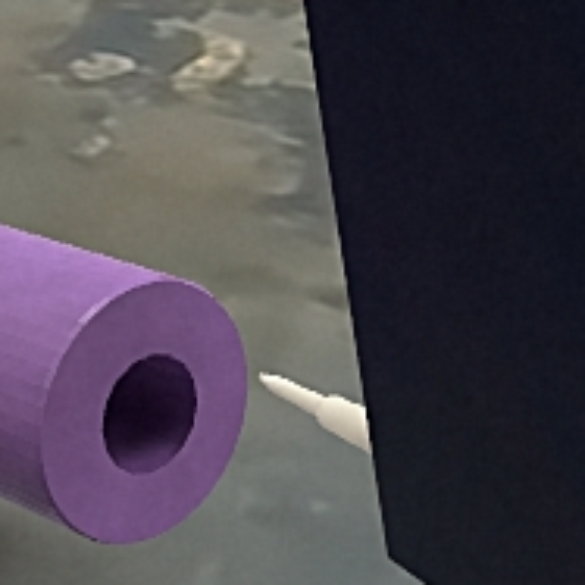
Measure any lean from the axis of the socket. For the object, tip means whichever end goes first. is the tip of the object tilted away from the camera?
yes
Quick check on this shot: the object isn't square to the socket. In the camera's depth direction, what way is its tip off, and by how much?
Away from the camera, 3.5°
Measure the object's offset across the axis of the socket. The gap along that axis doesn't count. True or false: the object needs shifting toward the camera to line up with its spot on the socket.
True
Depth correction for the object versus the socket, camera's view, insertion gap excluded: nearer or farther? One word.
nearer
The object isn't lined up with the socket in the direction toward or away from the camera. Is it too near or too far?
Too far
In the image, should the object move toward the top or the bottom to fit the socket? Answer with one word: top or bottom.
bottom
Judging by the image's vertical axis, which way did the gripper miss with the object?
Up
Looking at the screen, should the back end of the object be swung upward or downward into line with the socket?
upward
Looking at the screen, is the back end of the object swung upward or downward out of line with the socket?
downward
